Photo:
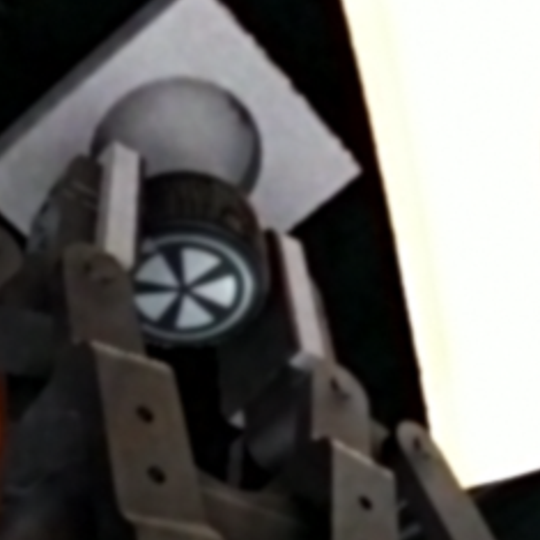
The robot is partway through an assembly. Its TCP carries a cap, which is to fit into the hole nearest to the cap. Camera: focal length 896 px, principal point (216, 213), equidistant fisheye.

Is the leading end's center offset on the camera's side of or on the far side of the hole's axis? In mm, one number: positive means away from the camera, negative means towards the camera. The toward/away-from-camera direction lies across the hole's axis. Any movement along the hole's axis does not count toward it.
9.6
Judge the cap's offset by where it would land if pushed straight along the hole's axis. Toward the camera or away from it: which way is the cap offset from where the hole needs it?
Away
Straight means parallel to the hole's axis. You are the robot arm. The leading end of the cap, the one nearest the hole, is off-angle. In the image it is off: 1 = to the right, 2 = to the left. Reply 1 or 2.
1
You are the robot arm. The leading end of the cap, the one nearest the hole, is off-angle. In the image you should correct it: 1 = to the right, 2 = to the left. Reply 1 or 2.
2
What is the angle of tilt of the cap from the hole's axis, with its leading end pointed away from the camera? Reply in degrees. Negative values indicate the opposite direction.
-7
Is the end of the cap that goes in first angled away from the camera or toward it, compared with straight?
toward
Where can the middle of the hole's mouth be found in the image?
(176, 160)
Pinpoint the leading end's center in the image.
(183, 237)
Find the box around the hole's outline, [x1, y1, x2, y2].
[88, 76, 262, 239]
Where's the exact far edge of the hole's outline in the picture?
(198, 234)
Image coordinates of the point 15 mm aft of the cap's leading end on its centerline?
(184, 285)
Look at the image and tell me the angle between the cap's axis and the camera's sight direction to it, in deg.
36°
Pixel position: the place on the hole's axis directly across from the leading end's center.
(186, 190)
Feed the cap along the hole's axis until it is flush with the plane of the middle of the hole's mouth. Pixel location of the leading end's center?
(173, 204)
